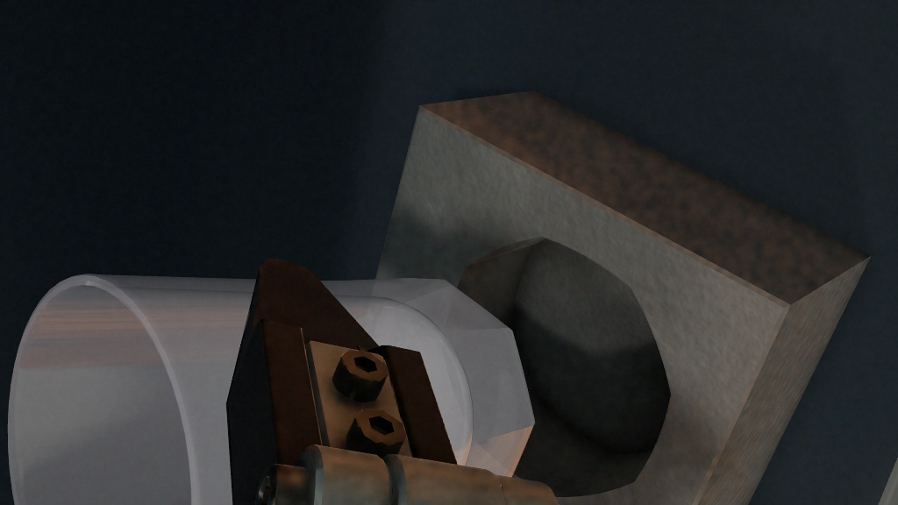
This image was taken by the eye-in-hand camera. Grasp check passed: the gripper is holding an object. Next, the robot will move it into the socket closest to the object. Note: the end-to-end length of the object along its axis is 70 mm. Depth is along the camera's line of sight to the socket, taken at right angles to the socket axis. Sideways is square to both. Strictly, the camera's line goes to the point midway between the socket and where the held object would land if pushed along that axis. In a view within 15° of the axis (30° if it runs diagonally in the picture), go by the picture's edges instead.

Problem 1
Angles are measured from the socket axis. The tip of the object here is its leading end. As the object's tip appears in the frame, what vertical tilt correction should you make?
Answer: Tip tilted up

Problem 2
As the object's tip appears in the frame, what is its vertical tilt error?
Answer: Tip tilted down

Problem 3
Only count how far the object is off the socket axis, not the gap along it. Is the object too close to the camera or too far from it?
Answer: Too far
